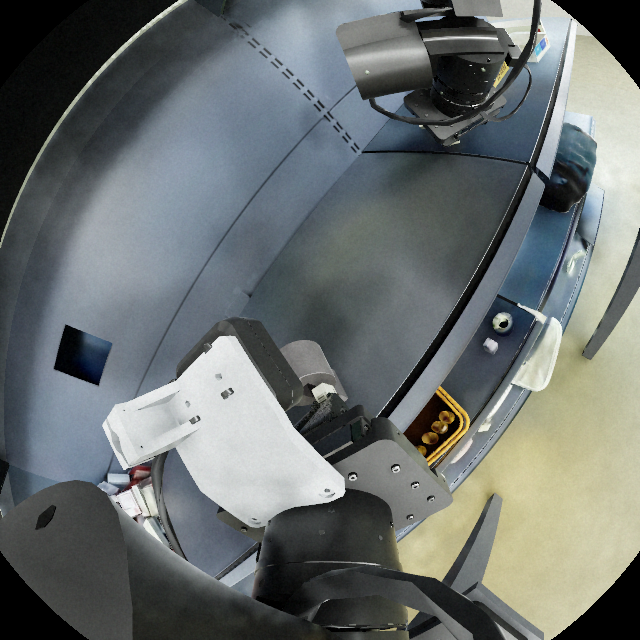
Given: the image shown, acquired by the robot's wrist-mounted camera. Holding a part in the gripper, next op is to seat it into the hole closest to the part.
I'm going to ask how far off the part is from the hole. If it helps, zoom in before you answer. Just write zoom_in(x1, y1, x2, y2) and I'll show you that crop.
zoom_in(290, 340, 390, 440)
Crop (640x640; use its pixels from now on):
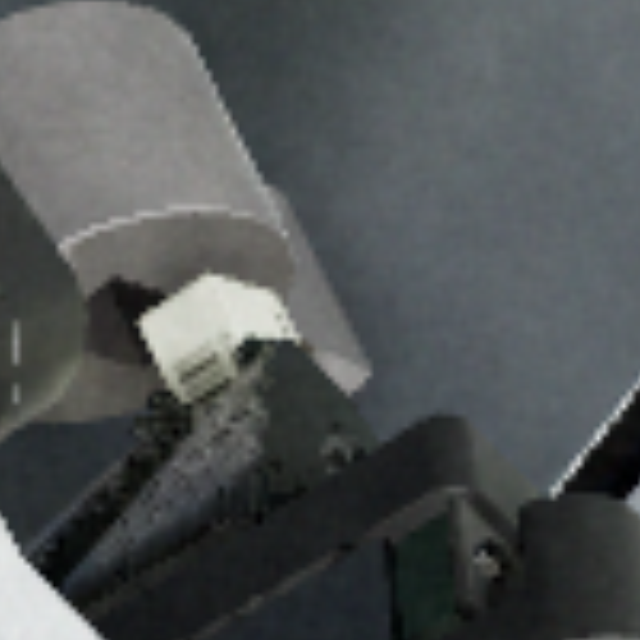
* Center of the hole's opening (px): [129, 325]
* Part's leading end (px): [206, 305]
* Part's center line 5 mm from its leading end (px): [224, 340]
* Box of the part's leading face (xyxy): [135, 270, 274, 337]
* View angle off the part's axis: 69 deg
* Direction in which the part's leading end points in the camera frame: [-0.41, -0.72, 0.56]
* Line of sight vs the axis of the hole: 59 deg
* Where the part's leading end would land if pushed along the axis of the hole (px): [194, 277]
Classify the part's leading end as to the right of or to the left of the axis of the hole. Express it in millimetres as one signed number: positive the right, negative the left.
9.5
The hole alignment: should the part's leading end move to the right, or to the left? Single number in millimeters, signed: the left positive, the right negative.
9.5
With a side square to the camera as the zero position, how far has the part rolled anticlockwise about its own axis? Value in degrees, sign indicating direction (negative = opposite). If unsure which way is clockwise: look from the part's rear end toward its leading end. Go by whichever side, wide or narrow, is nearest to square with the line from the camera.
22
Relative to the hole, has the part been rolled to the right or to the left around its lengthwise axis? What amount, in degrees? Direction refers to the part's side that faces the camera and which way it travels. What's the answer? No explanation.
6 deg right
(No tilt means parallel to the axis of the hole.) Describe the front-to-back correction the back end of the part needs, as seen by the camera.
Leaning toward the camera
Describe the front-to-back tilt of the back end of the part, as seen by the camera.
Leaning away from the camera
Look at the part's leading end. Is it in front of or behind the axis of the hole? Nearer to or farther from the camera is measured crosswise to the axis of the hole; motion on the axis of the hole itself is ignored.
In front
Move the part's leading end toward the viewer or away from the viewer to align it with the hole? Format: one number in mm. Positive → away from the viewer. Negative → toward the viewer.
4.5
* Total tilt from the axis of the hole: 10 deg
